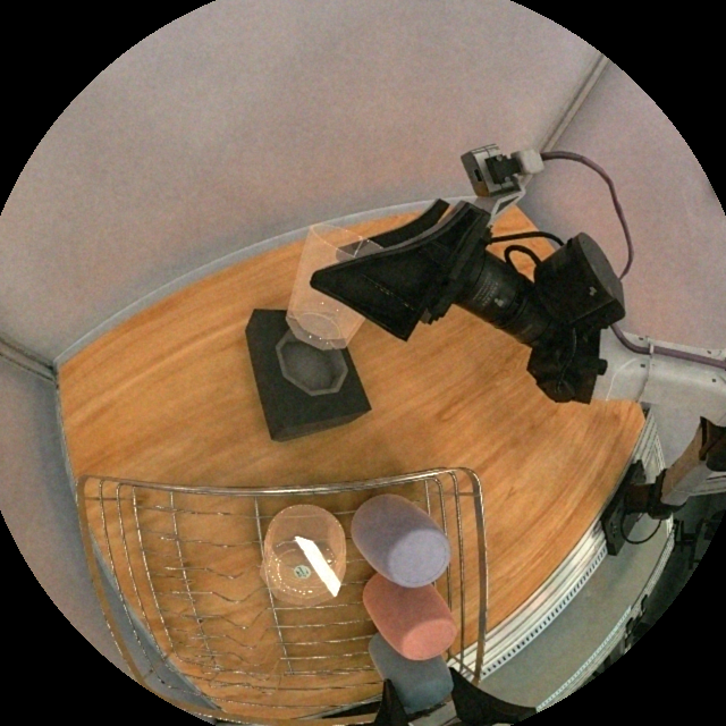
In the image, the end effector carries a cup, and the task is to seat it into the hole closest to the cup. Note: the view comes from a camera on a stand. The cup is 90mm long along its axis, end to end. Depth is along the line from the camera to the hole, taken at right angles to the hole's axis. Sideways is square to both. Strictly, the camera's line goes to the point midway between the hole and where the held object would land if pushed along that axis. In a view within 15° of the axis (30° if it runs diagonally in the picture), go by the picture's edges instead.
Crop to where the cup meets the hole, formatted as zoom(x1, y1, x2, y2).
zoom(220, 210, 490, 480)
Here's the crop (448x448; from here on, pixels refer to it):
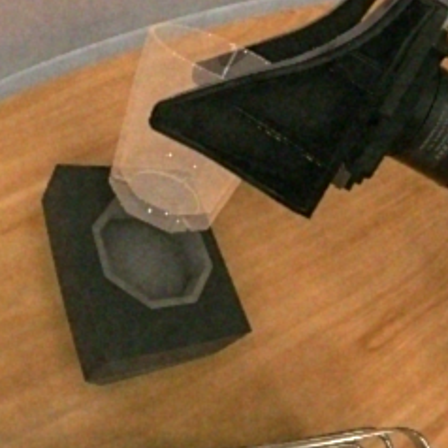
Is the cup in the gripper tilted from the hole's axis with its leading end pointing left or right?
Right
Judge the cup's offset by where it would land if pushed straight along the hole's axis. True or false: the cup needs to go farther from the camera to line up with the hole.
False
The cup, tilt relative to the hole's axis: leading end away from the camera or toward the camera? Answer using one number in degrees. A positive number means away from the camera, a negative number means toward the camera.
-10
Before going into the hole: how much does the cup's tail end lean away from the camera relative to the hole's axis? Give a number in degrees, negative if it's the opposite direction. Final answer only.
+10
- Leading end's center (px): (163, 195)
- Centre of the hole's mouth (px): (155, 247)
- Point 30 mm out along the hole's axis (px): (178, 221)
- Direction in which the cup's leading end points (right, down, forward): [-0.43, 0.70, 0.57]
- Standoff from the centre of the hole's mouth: 25.0 mm
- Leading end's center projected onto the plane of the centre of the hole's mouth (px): (145, 218)
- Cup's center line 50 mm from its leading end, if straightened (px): (208, 140)
